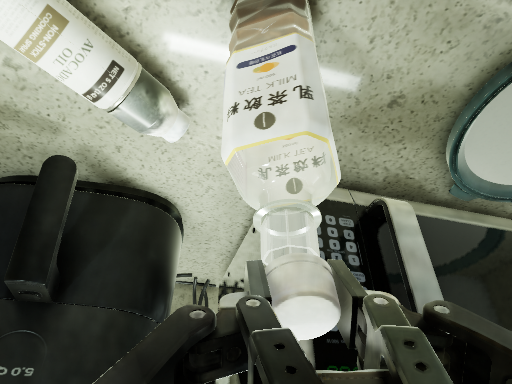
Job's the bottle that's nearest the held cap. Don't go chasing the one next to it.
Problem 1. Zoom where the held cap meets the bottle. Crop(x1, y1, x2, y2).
crop(240, 190, 370, 320)
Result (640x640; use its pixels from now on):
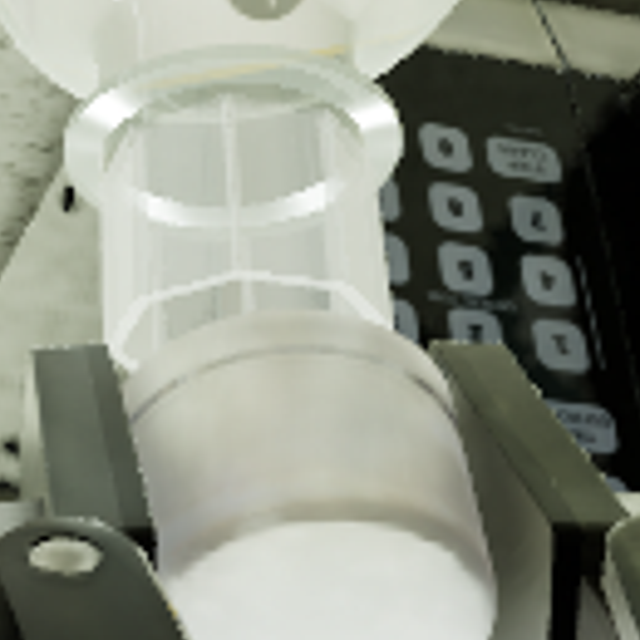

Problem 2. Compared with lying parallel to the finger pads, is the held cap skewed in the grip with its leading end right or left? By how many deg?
1° right

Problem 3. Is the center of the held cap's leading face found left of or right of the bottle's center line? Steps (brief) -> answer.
Leading end at [276, 427], bottle at [247, 341]
Gap along the axis ≈ 7.3 mm
Pushed straight on, it lands at [270, 354]
Its miss has a component of 21.8 px right
Scale that way ≈ 10.82 px/mm
Offset = 21.8 / 10.82 = 2.0 mm
Final answer: right

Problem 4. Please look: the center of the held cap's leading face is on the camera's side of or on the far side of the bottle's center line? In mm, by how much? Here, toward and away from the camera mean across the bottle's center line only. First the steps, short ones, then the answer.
Leading end at [276, 427], bottle at [247, 341]
Gap along the axis ≈ 7.3 mm
Pushed straight on, it lands at [270, 354]
Its miss has a component of 15.3 px away from the camera
Scale that way ≈ 4.92 px/mm
Offset = 15.3 / 4.92 = 3.1 mm
Final answer: 3.1 mm to the far side

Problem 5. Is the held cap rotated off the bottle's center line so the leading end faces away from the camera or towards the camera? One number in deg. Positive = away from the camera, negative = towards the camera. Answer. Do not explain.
16

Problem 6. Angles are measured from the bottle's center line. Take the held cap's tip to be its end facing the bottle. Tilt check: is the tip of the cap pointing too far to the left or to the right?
left

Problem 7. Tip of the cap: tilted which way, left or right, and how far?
4° to the left

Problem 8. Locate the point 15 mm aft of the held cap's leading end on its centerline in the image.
[300, 566]

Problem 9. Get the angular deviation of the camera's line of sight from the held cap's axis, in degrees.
50

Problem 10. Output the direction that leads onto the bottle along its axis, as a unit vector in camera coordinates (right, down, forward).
[-0.01, -0.79, 0.61]

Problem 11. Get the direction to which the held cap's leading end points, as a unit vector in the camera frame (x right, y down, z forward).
[-0.05, -0.59, 0.80]

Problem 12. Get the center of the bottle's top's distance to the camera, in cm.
17.0 cm

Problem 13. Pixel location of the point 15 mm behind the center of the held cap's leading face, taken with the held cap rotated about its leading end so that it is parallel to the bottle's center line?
[290, 591]
